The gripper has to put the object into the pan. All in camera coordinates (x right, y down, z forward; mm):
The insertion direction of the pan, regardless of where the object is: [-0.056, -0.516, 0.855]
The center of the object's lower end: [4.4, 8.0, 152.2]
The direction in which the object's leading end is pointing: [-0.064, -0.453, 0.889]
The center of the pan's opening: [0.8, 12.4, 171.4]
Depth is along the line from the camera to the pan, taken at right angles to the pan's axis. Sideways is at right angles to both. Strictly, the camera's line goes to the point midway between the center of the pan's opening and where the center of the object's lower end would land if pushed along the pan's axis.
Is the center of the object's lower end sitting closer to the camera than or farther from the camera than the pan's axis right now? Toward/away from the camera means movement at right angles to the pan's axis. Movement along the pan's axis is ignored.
Closer
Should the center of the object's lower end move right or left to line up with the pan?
Left
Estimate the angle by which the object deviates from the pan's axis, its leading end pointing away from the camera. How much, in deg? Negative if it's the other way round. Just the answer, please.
4
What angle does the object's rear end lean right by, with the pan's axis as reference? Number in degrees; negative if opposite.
1
